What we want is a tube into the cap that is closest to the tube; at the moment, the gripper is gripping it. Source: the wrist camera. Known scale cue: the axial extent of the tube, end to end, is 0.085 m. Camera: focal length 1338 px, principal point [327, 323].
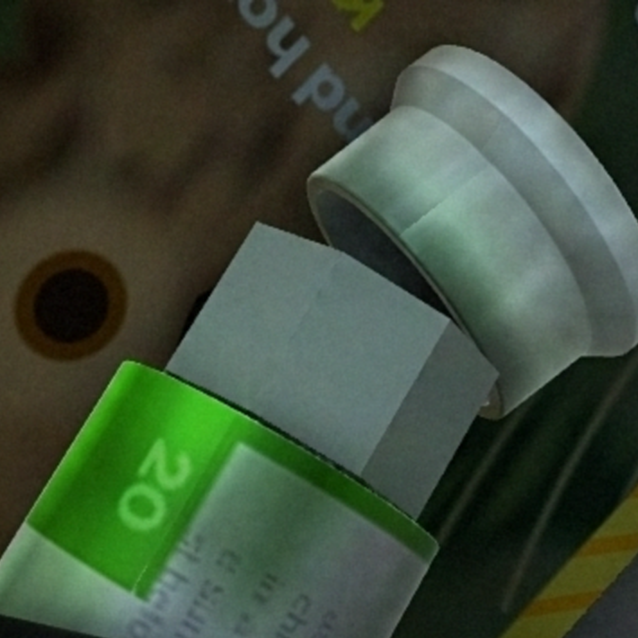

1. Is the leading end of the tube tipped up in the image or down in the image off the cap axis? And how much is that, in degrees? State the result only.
Up, 21°
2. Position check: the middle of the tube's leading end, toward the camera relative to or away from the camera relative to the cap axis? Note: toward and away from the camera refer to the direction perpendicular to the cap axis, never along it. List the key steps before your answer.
Leading end at [368, 305], cap at [401, 299]
Gap along the axis ≈ 6.1 mm
Pushed straight in, it lands at [426, 259]
Its miss has a component of 44.4 px toward the camera
Scale that way ≈ 2.65 px/mm
Offset = 44.4 / 2.65 = 16.8 mm
=> Toward
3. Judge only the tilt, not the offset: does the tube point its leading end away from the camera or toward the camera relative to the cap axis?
Away
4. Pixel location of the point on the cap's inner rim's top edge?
[317, 192]
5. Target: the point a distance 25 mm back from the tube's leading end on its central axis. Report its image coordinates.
[207, 578]
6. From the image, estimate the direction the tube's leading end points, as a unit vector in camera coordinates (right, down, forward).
[0.50, -0.84, 0.19]
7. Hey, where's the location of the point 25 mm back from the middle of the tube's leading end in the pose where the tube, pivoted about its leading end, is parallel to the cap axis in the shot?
[118, 499]
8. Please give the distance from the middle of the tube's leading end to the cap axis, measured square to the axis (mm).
16.8 mm
